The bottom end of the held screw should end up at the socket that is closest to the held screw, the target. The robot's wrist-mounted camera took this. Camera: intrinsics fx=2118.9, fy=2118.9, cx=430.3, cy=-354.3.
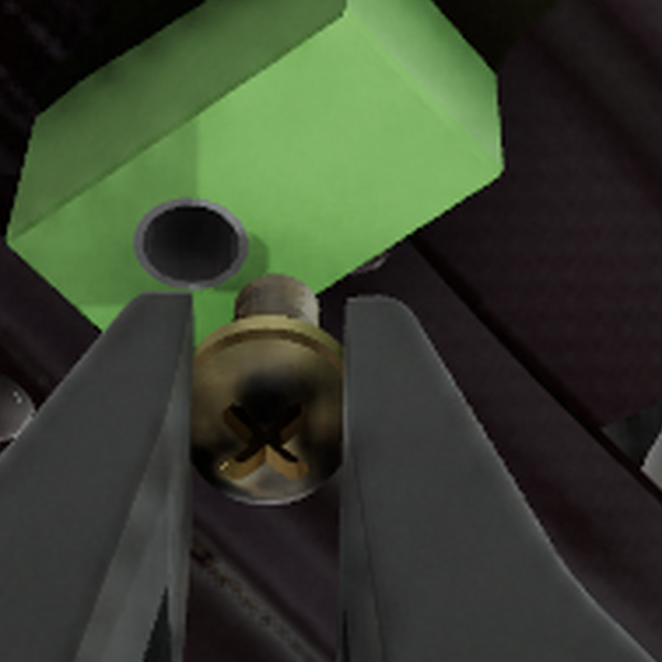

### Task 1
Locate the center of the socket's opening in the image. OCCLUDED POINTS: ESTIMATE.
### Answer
(191, 244)

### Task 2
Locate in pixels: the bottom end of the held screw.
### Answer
(276, 307)

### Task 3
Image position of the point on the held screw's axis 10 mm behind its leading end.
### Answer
(268, 409)

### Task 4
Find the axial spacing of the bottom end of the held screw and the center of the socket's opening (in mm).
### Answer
2.9 mm

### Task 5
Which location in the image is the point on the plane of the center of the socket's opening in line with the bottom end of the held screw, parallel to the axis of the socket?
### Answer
(279, 274)

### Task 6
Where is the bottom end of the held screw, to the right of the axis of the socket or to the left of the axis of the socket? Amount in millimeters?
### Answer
right, 5.4 mm

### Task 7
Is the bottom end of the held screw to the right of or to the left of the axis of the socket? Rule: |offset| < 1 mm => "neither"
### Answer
right

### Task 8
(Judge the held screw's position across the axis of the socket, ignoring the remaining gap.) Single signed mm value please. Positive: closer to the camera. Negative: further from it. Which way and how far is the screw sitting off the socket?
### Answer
-1.7

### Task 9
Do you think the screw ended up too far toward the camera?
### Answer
No

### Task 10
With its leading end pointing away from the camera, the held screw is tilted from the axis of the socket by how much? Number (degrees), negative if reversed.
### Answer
10

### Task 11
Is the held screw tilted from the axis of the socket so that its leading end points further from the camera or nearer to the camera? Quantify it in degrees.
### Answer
further, 10 degrees
